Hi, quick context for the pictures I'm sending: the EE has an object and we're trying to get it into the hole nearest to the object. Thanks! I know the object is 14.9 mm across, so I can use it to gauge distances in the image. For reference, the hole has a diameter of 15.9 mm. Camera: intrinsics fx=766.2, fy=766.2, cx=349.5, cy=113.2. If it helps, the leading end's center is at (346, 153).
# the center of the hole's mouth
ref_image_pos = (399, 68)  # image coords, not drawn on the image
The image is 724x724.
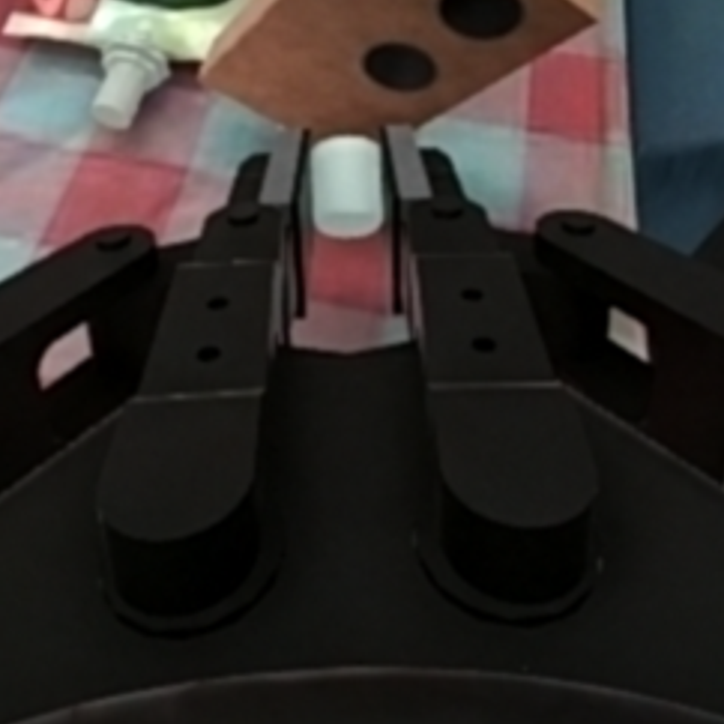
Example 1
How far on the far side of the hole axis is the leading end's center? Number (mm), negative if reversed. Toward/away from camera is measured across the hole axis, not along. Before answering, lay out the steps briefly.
Leading end at (346, 153), hole at (399, 68)
Gap along the axis ≈ 22.0 mm
Pushed straight in, it lands at (366, 72)
Its miss has a component of 10.8 px away from the camera
Scale that way ≈ 2.75 px/mm
Offset = 10.8 / 2.75 = 3.9 mm
=> 3.9
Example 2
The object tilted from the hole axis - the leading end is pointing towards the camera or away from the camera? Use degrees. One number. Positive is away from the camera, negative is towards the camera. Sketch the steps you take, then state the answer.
Leading end at (346, 153)
10 mm back along its center line: (347, 197)
If it were straight, that would be at (336, 195)
The difference has a component of 0.9 px away from the camera
At about 2.33 px/mm, that's 0.9 / 2.33 = 0.4 mm
Its rear end leans asin(0.4 / 10) = 2° that way, so its leading end points towards the camera
=> -2
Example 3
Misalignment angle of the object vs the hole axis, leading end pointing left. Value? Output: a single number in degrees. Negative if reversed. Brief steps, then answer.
Leading end at (346, 153)
10 mm back along its center line: (347, 197)
If it were straight, that would be at (336, 195)
The difference has a component of 11.2 px right
At about 4.96 px/mm, that's 11.2 / 4.96 = 2.3 mm
Its rear end leans asin(2.3 / 10) = 13° that way, so its leading end points left
=> 13
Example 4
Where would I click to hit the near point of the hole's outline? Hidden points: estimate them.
(405, 45)
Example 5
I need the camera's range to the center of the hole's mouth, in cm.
16.9 cm
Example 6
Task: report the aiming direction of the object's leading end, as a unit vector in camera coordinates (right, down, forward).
[-0.02, -0.86, 0.52]
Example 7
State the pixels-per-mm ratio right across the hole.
4.5
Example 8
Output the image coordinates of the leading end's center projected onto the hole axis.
(381, 151)
